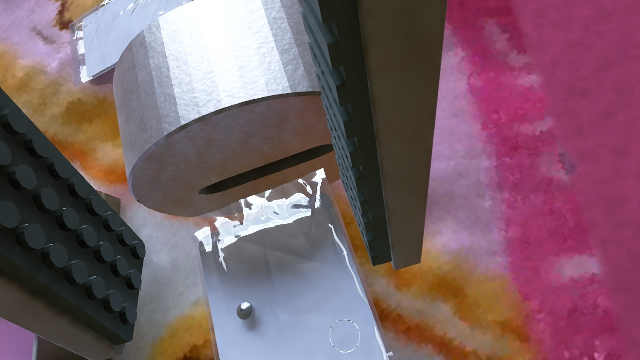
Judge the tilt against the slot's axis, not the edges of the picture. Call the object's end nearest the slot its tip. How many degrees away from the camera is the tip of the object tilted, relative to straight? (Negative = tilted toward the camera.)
6°

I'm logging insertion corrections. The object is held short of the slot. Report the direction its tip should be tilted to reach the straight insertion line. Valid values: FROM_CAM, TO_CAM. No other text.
TO_CAM

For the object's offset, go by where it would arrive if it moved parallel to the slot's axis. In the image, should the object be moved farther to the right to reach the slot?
Yes
